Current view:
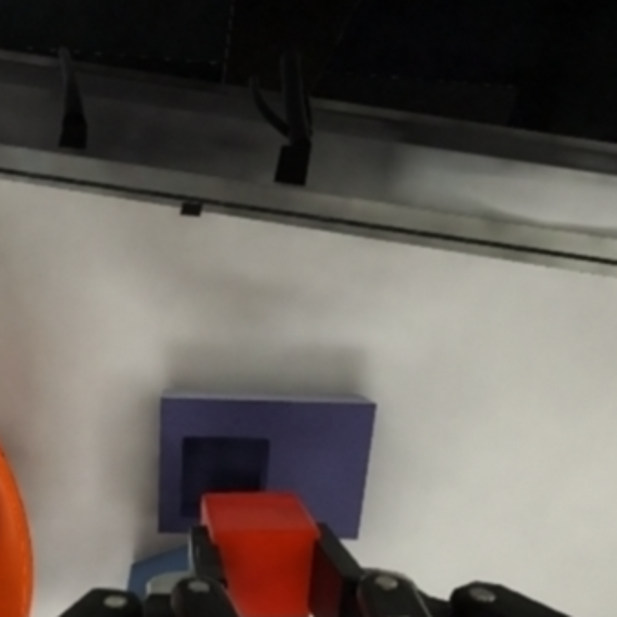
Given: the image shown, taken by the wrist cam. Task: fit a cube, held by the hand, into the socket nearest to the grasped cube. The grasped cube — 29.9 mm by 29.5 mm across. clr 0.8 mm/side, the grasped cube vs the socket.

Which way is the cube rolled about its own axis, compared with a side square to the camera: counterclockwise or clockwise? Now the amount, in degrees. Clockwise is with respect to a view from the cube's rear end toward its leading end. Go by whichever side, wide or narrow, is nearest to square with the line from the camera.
clockwise, 21°
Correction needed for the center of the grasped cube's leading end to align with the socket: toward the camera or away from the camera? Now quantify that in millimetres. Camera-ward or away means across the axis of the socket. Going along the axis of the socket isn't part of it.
toward, 11.5 mm
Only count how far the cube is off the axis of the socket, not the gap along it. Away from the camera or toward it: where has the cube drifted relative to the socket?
Away from it
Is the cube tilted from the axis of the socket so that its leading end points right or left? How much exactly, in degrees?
left, 3°
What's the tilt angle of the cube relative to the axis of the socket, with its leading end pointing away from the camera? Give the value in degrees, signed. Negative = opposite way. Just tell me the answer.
-4
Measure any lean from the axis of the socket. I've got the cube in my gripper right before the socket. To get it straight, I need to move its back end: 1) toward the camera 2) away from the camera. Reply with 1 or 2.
1
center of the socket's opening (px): (223, 478)
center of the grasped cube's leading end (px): (246, 533)
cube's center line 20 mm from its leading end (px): (257, 562)
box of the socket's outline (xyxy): [179, 435, 270, 520]
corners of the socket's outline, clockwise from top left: (181, 435), (270, 438), (263, 520), (179, 517)
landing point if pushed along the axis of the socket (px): (239, 505)
